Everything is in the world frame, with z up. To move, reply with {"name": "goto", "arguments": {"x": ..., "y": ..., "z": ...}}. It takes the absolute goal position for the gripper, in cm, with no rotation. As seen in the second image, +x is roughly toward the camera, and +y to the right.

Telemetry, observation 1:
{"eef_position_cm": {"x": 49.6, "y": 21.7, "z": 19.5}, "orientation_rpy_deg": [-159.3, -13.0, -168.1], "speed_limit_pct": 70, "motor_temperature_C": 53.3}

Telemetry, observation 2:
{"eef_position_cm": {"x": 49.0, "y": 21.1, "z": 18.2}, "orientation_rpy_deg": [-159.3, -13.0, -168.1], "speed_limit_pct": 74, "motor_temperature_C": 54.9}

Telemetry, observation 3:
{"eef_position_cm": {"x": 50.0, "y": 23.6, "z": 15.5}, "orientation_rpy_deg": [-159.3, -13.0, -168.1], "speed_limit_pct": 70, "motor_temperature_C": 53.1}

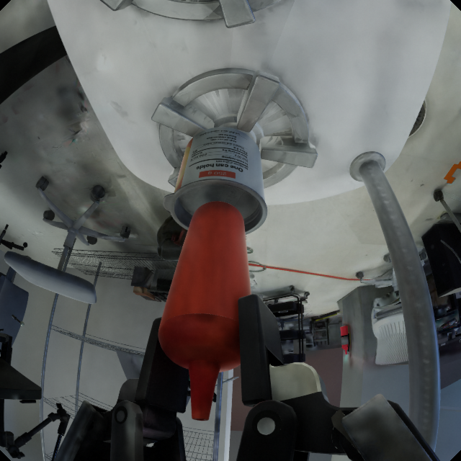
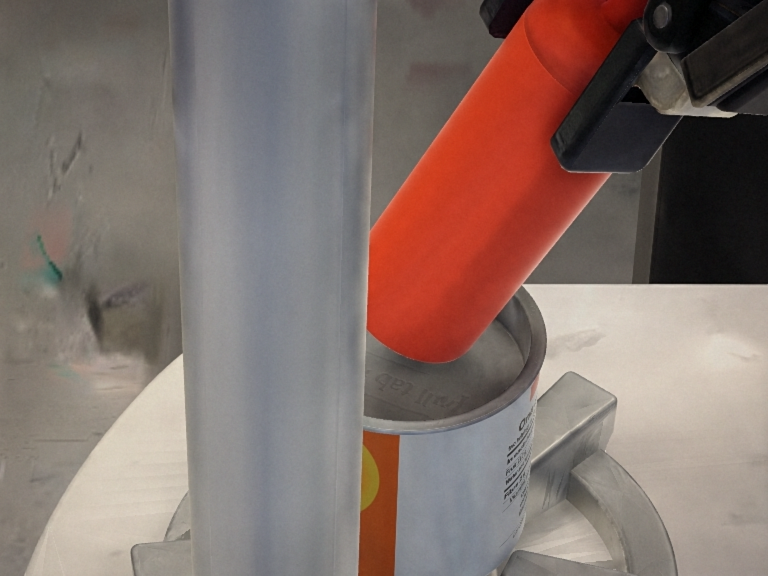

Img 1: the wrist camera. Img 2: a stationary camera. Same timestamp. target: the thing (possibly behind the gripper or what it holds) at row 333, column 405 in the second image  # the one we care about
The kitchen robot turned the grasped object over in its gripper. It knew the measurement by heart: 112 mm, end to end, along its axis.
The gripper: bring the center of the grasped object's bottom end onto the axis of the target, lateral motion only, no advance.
{"name": "goto", "arguments": {"x": 49.9, "y": 23.6, "z": 15.5}}

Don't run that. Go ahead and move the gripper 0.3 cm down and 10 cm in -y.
{"name": "goto", "arguments": {"x": 50.0, "y": 13.6, "z": 15.2}}

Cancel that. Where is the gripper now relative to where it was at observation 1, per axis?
{"x": 0.4, "y": 1.9, "z": -4.0}

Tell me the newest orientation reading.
[-159.3, -13.0, -168.1]
